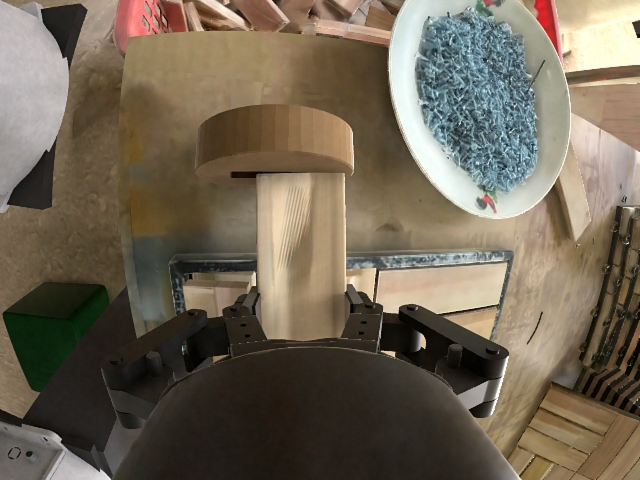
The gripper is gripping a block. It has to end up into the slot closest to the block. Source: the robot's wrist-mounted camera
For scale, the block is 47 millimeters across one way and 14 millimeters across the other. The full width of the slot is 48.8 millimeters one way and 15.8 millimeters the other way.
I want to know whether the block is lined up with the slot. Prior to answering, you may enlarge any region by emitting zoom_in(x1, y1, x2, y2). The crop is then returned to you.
zoom_in(170, 120, 420, 370)
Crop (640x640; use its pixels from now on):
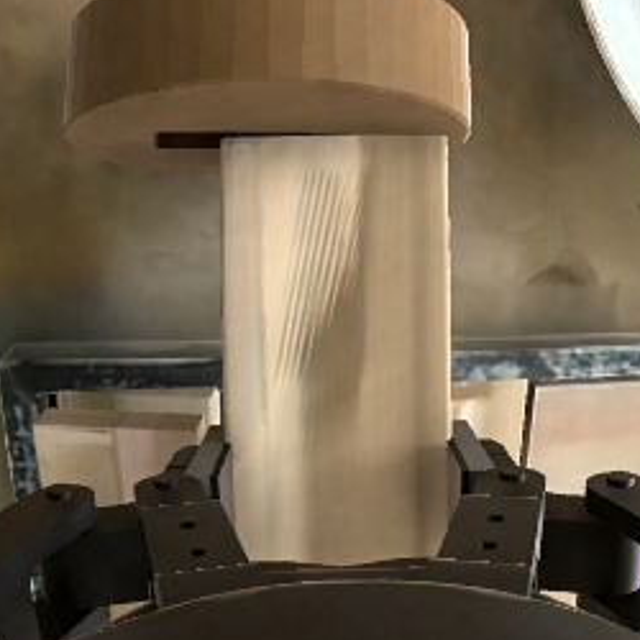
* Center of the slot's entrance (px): (267, 140)
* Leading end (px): (333, 141)
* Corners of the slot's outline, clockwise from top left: (150, 131), (386, 135), (372, 151), (155, 148)
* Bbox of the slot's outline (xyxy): [150, 131, 386, 151]
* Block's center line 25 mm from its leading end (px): (335, 257)
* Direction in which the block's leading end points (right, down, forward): [-0.02, -1.00, -0.01]
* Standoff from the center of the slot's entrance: 0.2 mm
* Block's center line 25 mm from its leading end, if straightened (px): (334, 257)
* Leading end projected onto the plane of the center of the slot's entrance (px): (333, 140)
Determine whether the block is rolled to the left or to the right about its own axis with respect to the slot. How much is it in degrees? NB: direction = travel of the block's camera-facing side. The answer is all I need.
10° left
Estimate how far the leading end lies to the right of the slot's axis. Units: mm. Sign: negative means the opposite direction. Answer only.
14.2
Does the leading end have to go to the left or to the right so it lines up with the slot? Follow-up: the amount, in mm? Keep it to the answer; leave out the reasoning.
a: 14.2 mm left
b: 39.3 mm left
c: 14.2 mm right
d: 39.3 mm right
a
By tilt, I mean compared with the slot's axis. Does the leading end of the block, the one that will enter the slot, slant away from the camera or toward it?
toward
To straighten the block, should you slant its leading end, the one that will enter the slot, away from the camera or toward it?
away
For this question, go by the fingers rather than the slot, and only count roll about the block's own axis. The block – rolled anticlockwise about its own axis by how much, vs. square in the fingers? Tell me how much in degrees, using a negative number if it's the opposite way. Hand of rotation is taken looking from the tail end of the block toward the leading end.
1
